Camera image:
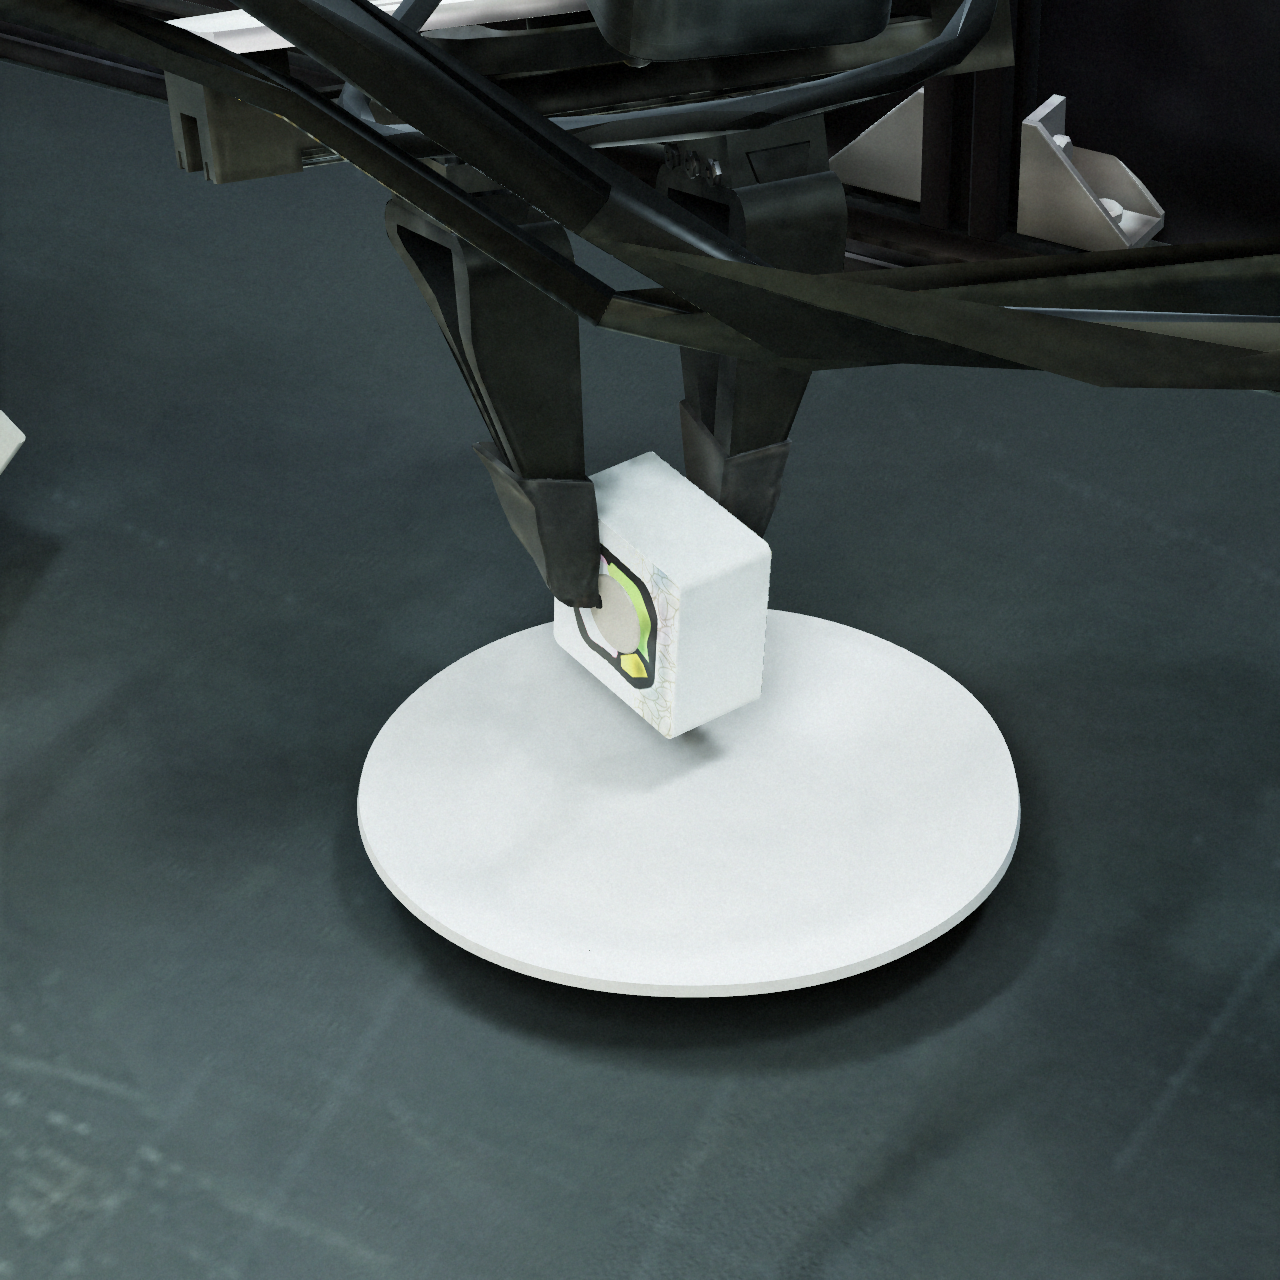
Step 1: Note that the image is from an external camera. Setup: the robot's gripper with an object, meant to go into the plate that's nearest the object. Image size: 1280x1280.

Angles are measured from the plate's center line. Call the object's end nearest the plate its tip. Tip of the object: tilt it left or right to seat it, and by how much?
Right by 3°
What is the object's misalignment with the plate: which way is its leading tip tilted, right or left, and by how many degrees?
Left, 3 degrees
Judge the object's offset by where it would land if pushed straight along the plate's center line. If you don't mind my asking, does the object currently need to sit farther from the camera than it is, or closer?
closer
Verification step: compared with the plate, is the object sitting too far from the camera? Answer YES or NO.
YES
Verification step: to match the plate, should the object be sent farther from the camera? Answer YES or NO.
NO
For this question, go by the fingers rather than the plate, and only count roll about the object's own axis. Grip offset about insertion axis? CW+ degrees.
-18°
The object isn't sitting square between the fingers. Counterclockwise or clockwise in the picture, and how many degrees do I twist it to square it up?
Clockwise, 18°
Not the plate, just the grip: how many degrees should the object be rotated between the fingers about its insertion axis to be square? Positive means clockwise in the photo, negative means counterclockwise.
18°
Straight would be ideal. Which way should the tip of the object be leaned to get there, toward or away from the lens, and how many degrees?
Toward the lens, 5°
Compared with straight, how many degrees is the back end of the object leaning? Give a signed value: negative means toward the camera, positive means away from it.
-5°
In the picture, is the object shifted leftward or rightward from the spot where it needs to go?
It's shifted leftward.
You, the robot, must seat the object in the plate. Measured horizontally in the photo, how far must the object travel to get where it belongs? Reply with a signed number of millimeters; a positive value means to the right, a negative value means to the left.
+6.4 mm
